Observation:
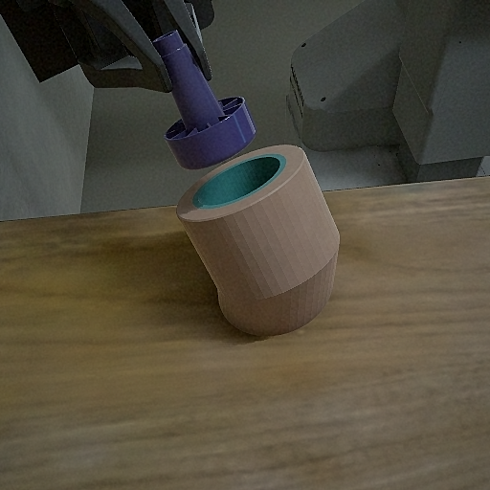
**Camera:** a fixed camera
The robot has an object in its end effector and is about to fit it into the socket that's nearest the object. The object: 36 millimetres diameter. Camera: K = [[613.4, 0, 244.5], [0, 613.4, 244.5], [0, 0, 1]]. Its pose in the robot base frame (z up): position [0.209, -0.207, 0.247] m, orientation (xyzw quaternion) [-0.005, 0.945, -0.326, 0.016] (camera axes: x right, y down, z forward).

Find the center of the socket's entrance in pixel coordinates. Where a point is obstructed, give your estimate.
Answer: (238, 180)
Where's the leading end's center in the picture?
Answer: (219, 150)
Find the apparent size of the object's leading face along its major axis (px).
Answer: 83
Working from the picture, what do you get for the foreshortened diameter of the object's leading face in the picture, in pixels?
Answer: 25
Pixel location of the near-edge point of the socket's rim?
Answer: (246, 194)
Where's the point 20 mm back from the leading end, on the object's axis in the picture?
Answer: (198, 107)
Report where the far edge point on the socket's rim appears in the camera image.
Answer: (232, 167)
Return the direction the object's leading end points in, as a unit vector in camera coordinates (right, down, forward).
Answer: [0.40, 0.80, 0.44]
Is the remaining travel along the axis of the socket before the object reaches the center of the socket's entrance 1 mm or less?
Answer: no
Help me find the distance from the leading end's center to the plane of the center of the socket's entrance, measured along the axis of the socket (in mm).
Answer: 16
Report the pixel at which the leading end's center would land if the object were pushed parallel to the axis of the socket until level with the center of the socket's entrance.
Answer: (235, 183)
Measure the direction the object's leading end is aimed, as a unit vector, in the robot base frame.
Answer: [-0.38, 0.35, -0.85]
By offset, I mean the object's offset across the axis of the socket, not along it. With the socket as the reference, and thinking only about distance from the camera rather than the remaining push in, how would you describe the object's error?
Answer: Closer to the camera than the target
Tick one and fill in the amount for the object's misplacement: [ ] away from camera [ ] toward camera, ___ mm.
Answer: Toward camera, 2 mm
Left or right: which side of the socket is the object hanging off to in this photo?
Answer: left
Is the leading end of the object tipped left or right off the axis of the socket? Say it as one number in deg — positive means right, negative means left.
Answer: -1
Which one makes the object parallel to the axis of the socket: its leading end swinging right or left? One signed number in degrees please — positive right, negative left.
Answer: 1
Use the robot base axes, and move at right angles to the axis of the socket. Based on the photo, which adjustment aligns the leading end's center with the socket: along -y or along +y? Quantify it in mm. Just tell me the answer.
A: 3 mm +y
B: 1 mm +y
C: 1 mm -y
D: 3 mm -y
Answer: D
